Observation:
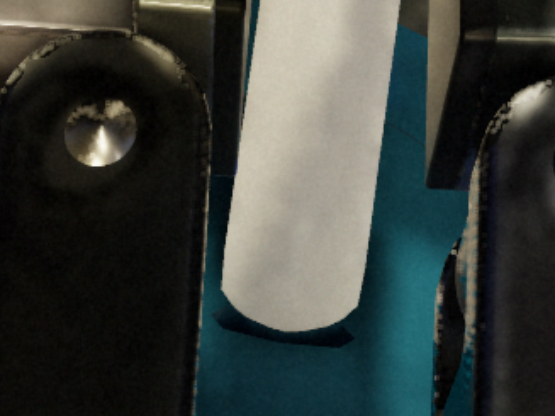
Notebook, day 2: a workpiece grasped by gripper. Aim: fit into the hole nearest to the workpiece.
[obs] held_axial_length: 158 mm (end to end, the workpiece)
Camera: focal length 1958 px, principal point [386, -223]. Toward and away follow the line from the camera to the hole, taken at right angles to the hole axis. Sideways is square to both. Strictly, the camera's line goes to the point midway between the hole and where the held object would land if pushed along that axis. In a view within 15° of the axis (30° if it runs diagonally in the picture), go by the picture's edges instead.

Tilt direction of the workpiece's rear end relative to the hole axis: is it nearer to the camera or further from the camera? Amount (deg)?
Further, 10.4°

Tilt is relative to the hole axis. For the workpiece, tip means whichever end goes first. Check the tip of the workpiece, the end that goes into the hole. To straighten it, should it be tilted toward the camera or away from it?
Away from it

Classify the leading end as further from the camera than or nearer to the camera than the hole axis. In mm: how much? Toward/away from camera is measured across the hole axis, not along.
Further, 0.3 mm

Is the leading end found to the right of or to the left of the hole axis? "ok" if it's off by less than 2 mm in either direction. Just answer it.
ok
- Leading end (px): [287, 324]
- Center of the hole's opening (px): [282, 329]
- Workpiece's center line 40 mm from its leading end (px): [311, 59]
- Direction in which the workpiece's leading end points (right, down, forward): [-0.08, 0.72, 0.69]
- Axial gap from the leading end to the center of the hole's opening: 1.0 mm
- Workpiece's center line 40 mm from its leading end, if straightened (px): [368, 181]
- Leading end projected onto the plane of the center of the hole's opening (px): [285, 327]
